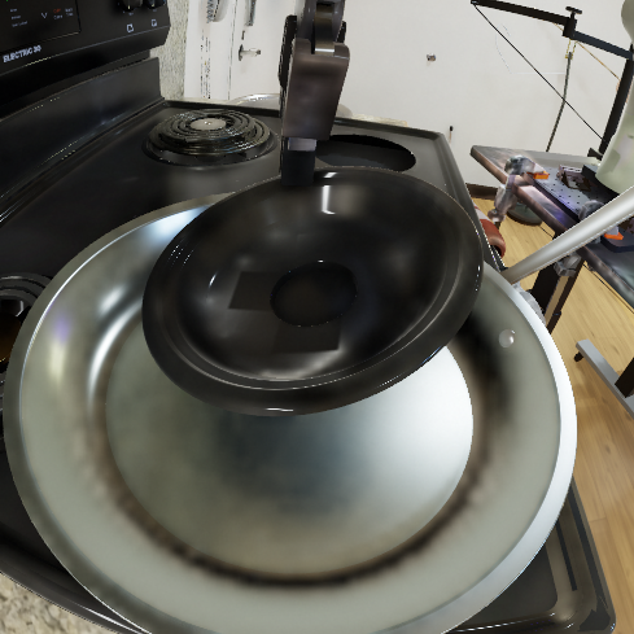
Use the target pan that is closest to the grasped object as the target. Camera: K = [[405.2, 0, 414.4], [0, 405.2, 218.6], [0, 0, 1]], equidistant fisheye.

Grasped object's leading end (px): [314, 297]
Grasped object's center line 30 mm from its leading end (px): [302, 255]
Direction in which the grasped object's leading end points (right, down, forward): [0.06, 0.83, 0.56]
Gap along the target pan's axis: 8.5 mm
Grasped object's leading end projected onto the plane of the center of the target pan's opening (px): [314, 308]
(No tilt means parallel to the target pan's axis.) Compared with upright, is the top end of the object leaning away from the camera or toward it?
toward
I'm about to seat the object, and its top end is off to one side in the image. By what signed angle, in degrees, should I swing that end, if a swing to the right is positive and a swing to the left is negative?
15°
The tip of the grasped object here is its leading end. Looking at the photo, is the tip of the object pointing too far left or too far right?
It's pointing too far right.
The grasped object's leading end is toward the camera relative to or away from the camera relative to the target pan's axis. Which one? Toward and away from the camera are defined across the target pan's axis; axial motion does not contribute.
Away
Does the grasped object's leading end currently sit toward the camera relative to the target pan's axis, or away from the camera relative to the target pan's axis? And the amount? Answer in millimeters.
Away, 20.4 mm
